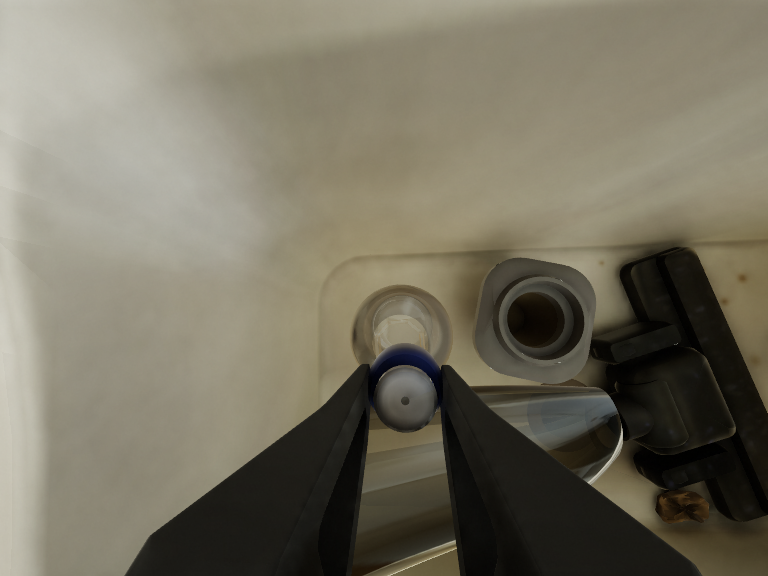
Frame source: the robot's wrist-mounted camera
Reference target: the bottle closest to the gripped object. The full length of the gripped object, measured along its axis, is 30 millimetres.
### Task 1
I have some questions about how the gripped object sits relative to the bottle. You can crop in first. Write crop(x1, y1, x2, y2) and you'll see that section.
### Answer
crop(310, 300, 500, 490)
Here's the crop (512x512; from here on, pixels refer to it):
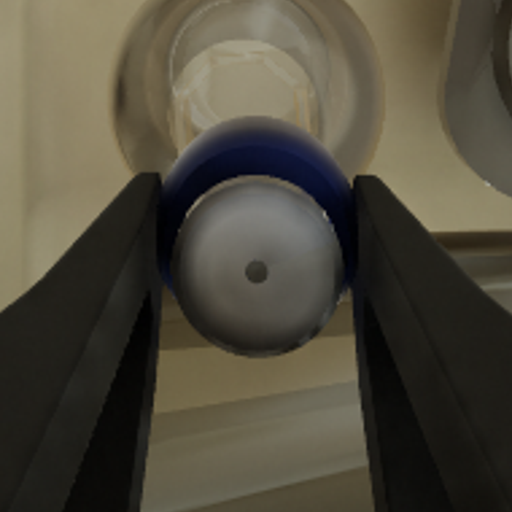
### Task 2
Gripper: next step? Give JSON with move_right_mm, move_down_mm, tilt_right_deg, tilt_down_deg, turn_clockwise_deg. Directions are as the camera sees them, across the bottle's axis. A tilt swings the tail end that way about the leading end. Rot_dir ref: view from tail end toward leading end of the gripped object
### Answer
{"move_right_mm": -2.0, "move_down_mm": -11.6, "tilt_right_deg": 0, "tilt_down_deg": 0, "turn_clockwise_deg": 0}
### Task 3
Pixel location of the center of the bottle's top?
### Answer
[242, 122]
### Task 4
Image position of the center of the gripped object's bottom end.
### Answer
[256, 210]
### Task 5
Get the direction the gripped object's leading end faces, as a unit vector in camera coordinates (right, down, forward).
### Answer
[0.07, 0.07, 1.00]
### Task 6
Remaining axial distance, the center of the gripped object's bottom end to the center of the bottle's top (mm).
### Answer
Unclear from nearly end-on: about 0 to 8 mm. A look from the side would settle it.
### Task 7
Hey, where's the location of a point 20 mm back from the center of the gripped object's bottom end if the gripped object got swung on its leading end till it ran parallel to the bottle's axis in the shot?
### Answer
[257, 245]
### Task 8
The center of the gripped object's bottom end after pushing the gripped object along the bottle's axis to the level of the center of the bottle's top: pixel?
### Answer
[256, 203]
